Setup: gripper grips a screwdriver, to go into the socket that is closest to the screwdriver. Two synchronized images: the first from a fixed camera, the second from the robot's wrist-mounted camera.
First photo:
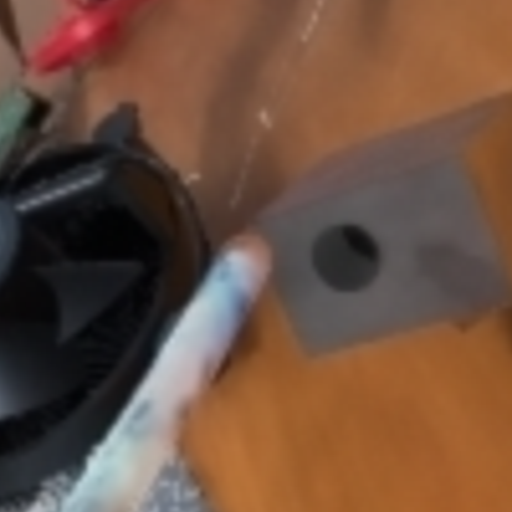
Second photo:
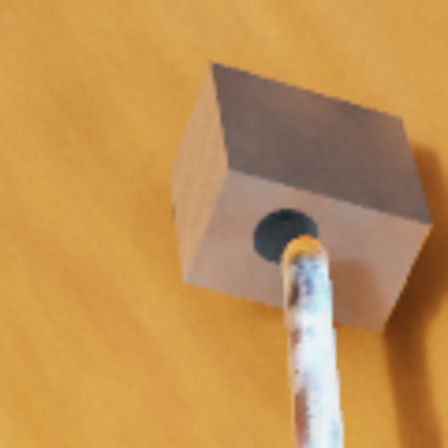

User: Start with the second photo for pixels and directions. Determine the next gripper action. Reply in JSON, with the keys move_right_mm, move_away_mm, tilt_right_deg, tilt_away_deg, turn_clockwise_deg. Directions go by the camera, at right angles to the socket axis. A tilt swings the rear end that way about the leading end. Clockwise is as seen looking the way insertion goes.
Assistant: {"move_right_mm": -2.3, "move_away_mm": 9.4, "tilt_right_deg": 3, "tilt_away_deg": -13, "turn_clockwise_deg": 0}
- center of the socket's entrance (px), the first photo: (345, 258)
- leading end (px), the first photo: (249, 251)
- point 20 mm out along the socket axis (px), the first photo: (293, 314)
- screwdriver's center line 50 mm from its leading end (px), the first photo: (133, 505)
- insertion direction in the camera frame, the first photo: [0.48, -0.45, 0.75]
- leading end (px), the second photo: (303, 248)
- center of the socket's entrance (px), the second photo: (285, 237)
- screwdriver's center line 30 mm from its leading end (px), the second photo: (324, 403)
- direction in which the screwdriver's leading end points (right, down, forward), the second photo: [-0.10, -0.85, 0.52]
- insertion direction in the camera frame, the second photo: [-0.10, -0.71, 0.69]
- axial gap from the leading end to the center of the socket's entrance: 18.6 mm
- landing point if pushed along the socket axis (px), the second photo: (289, 182)
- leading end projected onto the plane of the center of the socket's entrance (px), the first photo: (301, 203)
